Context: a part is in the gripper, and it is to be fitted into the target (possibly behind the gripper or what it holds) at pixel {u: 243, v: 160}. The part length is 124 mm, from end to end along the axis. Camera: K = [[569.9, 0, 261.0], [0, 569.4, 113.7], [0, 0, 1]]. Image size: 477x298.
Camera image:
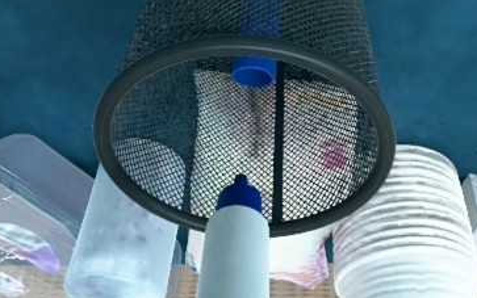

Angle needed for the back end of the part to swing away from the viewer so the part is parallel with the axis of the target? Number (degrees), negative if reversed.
17
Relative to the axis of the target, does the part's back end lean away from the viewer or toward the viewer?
Toward
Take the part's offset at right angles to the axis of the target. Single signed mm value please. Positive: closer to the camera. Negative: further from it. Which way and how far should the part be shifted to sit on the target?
4.5
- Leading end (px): [241, 178]
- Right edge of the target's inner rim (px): [379, 172]
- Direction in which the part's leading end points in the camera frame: [0.01, -0.49, 0.87]
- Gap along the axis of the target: 3.2 mm
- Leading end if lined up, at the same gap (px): [242, 169]
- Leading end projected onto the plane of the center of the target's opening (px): [242, 169]
